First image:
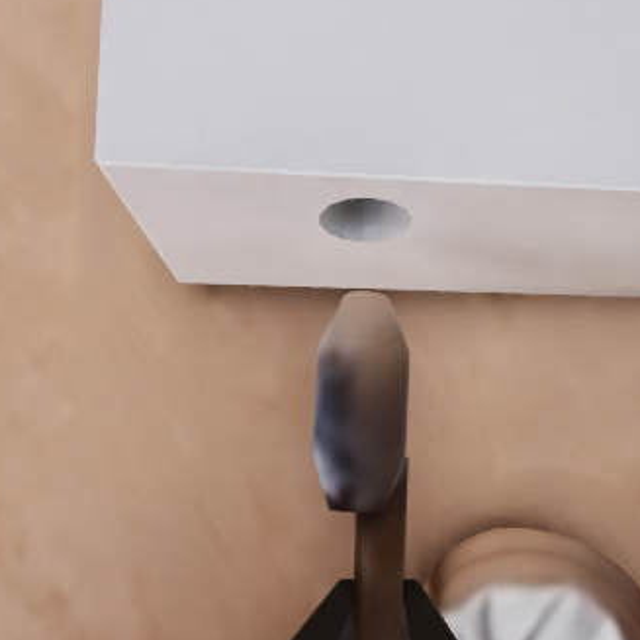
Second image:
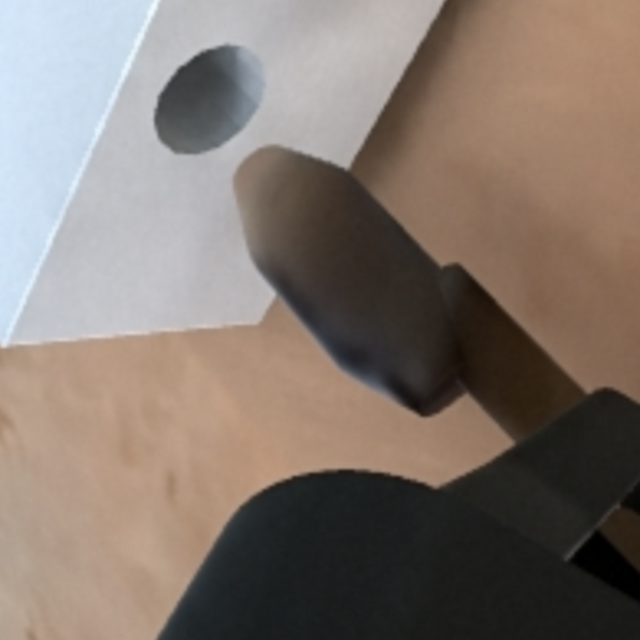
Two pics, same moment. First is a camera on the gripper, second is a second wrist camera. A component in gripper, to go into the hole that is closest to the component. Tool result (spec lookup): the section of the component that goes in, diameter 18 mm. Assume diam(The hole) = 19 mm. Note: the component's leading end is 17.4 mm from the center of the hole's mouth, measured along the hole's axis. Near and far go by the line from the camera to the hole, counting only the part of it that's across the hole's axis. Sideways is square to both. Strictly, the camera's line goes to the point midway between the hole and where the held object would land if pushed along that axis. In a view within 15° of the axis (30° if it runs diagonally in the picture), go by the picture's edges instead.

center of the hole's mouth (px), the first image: x=365, y=221
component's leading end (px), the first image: x=365, y=298
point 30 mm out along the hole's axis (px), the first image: x=365, y=366
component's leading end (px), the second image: x=259, y=171
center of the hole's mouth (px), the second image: x=211, y=101
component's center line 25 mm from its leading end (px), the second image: x=372, y=293
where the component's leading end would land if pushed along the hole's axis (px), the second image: x=191, y=99
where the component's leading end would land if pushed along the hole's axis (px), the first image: x=365, y=212
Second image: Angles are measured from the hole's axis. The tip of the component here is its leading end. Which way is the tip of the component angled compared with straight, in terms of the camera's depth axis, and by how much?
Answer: Toward the camera, 2°
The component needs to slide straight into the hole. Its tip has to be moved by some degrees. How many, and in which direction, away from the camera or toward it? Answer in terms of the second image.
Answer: 2 degrees, away from the camera.
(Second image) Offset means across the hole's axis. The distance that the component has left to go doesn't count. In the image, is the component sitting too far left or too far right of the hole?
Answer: Left
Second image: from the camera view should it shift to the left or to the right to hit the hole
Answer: to the right
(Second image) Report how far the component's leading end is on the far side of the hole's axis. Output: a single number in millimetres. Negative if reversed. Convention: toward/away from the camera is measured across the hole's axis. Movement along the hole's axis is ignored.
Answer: -3.1
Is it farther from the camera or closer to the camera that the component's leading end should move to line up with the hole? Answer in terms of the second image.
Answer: farther
